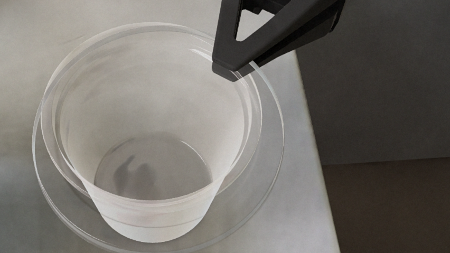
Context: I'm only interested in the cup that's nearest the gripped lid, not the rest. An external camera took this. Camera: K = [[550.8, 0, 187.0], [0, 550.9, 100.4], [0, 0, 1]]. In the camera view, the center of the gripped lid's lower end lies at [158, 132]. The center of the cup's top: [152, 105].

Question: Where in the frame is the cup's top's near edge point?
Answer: [152, 211]
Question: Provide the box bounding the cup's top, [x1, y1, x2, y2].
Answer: [40, 21, 261, 209]
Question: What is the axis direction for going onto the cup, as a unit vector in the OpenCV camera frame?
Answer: [-0.05, 0.53, 0.85]
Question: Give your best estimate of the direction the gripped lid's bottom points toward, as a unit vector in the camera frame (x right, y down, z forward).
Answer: [0.03, 0.49, 0.87]
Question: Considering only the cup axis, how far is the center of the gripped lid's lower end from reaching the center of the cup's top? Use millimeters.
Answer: 10.9 mm
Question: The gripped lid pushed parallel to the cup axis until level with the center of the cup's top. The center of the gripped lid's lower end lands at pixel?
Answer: [158, 142]
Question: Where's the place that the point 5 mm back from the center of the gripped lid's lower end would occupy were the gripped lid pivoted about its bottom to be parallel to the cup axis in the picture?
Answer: [158, 127]
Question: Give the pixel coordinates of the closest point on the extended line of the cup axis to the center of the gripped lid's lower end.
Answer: [152, 95]
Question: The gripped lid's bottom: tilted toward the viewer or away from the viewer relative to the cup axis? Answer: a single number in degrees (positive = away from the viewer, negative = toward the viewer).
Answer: 3.0
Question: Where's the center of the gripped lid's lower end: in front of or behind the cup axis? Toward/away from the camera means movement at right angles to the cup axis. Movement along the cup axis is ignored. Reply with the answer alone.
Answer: in front
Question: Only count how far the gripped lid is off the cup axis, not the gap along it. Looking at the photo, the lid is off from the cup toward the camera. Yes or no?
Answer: Yes
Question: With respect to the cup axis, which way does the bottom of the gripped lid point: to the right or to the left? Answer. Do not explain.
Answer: right
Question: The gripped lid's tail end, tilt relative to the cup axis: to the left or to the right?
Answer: left
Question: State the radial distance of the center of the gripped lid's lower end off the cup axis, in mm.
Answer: 22.6
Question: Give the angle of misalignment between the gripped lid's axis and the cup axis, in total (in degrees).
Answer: 5.4
